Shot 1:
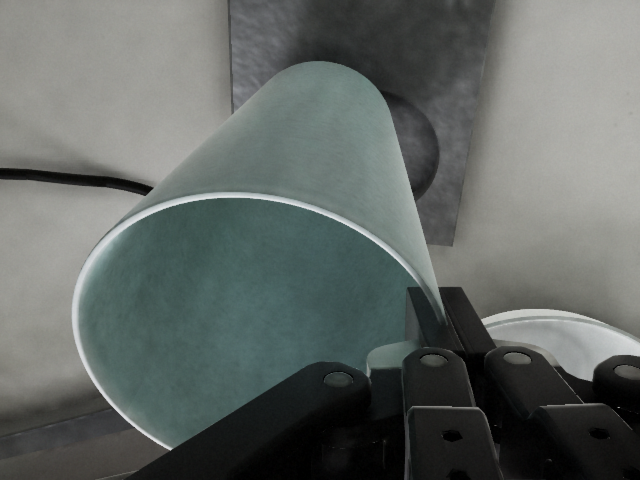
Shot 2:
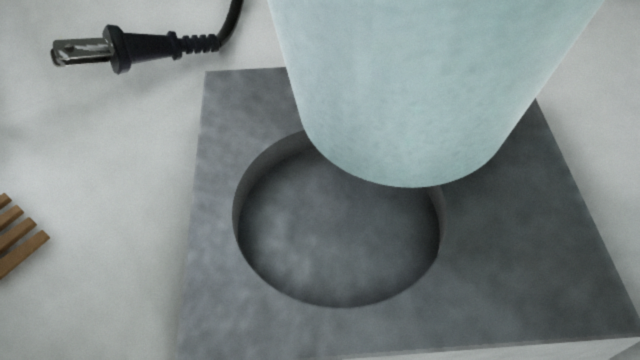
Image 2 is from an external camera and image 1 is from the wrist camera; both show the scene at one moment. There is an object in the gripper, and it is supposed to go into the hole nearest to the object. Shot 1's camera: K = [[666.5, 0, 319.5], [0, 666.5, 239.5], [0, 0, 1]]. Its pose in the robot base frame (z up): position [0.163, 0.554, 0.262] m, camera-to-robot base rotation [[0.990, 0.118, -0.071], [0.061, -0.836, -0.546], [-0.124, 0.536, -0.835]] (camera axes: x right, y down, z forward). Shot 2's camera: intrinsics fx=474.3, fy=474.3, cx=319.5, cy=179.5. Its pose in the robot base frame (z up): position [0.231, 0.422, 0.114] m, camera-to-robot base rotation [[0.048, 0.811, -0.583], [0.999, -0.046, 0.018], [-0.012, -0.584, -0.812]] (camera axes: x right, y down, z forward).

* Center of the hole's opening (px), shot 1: [368, 156]
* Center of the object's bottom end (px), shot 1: [321, 129]
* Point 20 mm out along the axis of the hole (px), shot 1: [365, 178]
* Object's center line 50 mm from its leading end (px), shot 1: [304, 191]
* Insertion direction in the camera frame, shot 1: [0.12, -0.54, 0.83]
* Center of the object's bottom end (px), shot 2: [401, 107]
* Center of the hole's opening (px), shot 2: [338, 204]
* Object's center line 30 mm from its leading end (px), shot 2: [417, 12]
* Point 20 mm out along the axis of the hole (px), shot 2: [340, 160]
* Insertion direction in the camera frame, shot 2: [0.01, 0.58, 0.81]
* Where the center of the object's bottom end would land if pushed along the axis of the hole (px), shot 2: [393, 148]
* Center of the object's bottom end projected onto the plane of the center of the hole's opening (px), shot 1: [326, 112]
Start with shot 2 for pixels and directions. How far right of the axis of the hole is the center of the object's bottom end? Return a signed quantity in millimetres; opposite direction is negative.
14
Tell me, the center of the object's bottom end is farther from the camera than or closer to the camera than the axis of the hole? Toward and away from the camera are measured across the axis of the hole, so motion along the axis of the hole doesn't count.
Farther
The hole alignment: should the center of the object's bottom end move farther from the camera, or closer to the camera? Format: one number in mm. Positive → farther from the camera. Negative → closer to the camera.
-22
